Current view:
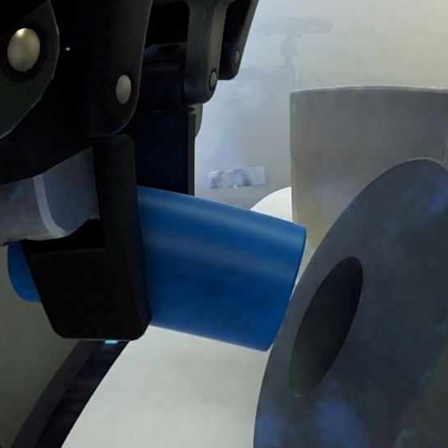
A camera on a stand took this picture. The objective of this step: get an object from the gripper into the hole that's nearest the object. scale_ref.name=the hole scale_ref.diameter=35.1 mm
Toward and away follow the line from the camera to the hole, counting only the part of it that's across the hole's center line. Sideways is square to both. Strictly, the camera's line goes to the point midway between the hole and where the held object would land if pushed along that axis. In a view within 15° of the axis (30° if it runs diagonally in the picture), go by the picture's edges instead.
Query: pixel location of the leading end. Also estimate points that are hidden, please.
[284, 289]

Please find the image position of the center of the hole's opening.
[320, 324]

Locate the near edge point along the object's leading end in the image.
[293, 291]

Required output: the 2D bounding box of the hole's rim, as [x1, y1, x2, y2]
[288, 256, 362, 395]

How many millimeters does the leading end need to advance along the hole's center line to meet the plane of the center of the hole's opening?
11.3 mm

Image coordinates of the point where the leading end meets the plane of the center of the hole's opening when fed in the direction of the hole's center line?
[328, 308]

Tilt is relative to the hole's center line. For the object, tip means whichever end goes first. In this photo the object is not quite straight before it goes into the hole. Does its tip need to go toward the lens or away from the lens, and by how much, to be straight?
Away from the lens, 3°

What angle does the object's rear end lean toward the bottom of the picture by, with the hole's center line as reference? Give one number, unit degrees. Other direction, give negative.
6

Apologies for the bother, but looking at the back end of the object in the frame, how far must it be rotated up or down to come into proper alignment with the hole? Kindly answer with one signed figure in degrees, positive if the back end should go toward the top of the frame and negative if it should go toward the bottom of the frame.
+6°
